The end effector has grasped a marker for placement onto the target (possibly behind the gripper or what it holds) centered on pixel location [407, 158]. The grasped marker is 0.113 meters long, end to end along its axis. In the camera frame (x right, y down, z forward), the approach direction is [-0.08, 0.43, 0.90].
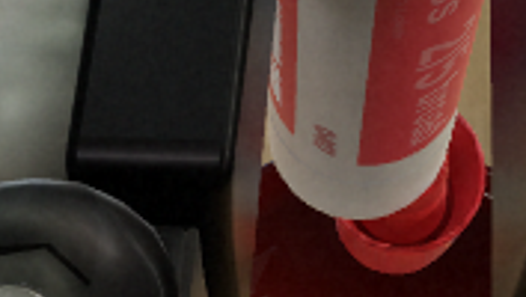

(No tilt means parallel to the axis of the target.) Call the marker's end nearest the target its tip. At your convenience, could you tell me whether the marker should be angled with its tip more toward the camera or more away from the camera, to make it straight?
Away
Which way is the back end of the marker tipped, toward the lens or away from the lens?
Away from the lens
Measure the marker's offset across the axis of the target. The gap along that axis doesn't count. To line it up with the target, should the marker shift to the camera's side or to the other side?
the other side
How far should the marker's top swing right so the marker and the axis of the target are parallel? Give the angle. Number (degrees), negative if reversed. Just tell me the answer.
0
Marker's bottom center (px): (358, 135)
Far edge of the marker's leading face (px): (371, 53)
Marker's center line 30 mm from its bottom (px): (371, 16)
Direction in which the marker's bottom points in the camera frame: [-0.09, 0.47, 0.88]
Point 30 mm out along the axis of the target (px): (425, 70)
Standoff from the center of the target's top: 15.5 mm
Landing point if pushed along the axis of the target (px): (354, 175)
